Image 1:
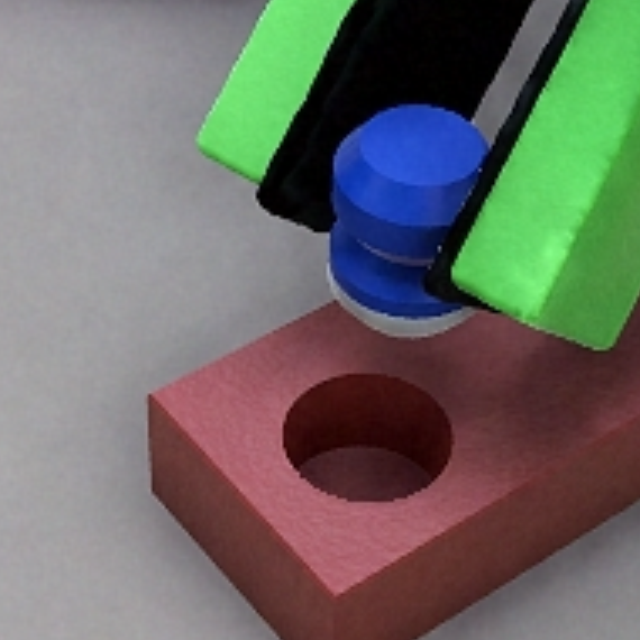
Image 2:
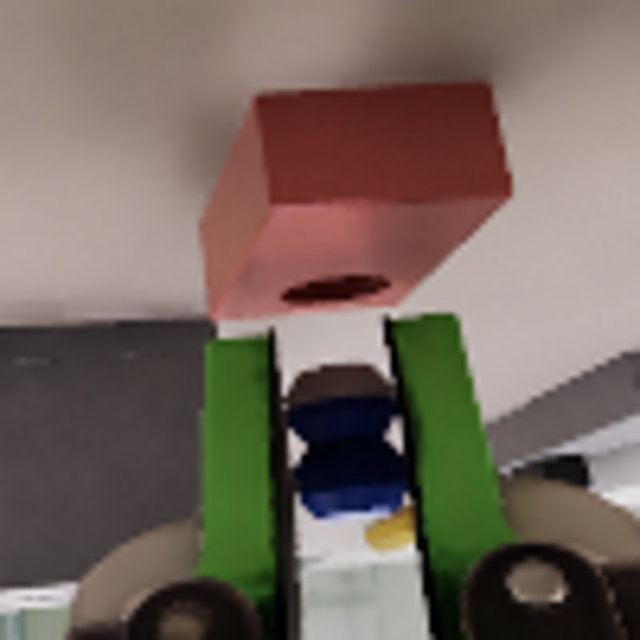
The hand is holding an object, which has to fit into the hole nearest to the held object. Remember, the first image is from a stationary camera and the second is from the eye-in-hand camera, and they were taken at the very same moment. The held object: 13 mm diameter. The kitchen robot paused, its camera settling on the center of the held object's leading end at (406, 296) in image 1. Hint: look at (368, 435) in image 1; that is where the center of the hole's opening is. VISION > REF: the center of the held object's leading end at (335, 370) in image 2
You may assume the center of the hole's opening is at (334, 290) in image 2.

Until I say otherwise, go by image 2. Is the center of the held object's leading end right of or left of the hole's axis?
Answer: left
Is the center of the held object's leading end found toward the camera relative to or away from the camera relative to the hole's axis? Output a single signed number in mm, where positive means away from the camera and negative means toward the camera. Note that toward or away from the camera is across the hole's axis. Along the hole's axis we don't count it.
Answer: -6.1
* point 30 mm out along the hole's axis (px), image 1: (389, 160)
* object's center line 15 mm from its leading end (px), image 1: (420, 154)
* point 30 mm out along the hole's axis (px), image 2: (375, 549)
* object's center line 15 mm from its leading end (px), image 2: (356, 506)
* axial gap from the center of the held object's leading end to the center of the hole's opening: 10.7 mm
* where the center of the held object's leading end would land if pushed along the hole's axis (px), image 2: (321, 281)
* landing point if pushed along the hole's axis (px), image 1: (398, 385)
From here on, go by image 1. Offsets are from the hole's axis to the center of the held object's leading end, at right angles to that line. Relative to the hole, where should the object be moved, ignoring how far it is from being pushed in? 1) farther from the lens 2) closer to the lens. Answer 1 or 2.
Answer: 2
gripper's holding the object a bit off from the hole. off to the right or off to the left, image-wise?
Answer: to the right
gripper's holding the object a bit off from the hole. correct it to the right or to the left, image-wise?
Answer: to the left
